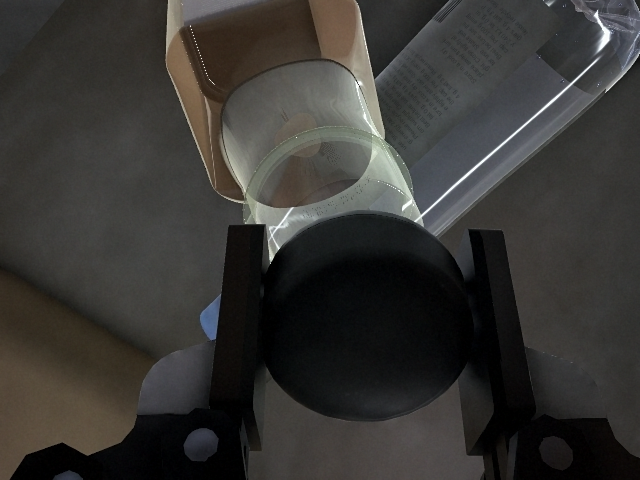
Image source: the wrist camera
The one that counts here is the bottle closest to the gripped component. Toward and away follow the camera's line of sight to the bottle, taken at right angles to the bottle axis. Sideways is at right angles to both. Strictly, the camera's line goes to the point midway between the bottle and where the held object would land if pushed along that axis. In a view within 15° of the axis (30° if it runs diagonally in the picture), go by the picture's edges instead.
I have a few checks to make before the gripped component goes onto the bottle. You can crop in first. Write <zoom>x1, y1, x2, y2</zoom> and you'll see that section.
<zoom>170, 50, 520, 400</zoom>
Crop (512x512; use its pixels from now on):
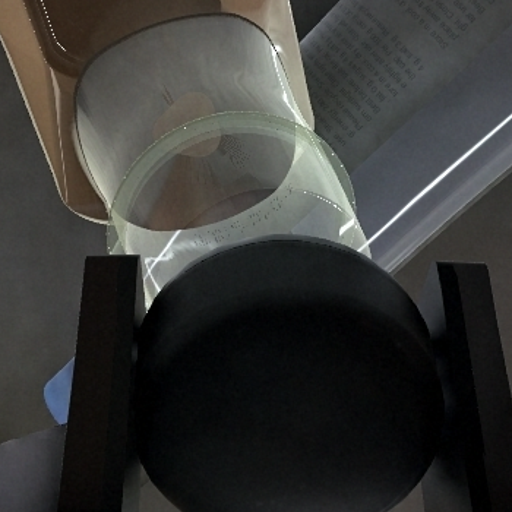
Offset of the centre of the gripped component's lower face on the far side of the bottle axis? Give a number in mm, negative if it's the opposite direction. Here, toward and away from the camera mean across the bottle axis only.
8.1
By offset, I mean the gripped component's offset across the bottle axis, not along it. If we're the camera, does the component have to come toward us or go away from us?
toward us
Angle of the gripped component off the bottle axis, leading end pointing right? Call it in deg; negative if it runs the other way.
9
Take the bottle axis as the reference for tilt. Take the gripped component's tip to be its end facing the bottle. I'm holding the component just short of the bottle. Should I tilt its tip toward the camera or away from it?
Toward the camera.
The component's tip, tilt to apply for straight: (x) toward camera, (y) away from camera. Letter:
x
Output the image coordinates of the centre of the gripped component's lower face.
(280, 363)
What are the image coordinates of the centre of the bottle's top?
(266, 291)
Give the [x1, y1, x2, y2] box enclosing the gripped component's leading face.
[135, 232, 425, 477]
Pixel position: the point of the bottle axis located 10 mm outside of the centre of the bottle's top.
(285, 331)
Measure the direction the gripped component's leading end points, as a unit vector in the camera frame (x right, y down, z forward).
[0.00, -0.46, 0.89]
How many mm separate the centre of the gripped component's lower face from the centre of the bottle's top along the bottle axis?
5.3 mm
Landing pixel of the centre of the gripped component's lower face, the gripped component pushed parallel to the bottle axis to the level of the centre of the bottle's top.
(271, 341)
